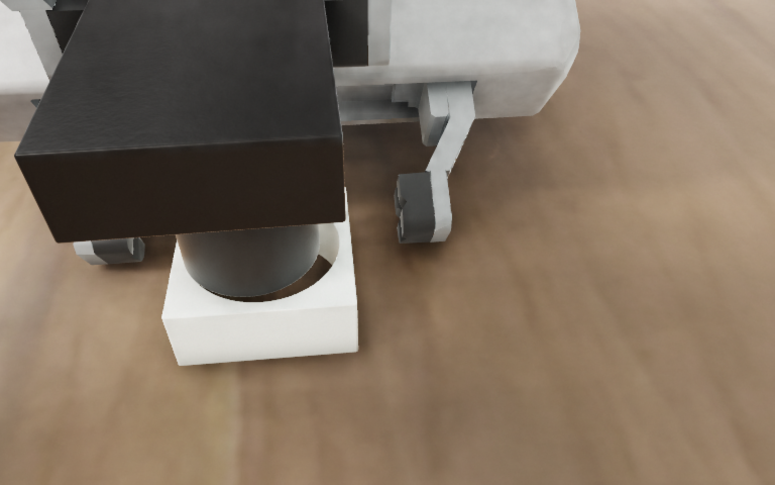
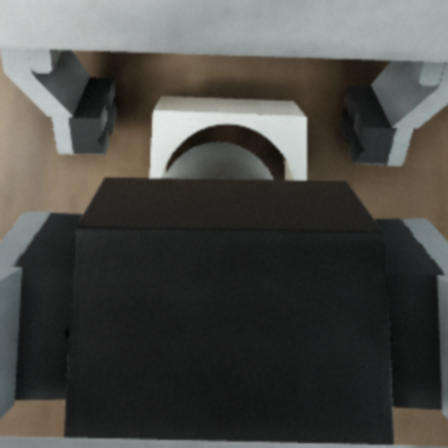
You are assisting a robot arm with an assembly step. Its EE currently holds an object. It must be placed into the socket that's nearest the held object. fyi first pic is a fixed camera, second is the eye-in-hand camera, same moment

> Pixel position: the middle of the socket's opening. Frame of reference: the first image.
(263, 244)
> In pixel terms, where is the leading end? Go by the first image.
(252, 246)
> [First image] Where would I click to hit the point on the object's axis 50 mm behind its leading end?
(221, 79)
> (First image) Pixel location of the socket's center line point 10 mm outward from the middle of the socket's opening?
(259, 217)
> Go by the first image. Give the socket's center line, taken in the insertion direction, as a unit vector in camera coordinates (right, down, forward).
[-0.01, 0.73, 0.69]
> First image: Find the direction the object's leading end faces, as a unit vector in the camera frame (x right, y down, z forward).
[-0.02, 0.71, 0.70]
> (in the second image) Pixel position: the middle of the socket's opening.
(227, 196)
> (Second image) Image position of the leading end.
(218, 205)
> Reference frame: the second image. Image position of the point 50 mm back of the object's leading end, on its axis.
(224, 351)
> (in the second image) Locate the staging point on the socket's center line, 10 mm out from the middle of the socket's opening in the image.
(229, 213)
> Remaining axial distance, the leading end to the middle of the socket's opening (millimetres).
1.4 mm
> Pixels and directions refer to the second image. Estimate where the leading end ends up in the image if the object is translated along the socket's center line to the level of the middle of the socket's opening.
(218, 203)
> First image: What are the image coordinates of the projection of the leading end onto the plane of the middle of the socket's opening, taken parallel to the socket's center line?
(253, 250)
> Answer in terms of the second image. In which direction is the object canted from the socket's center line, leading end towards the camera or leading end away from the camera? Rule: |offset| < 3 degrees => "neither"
neither
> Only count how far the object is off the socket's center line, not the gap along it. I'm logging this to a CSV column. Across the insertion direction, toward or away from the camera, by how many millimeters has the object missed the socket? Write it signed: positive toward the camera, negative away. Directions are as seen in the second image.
-1.7
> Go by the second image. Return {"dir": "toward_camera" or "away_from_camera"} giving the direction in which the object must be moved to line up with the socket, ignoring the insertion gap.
{"dir": "toward_camera"}
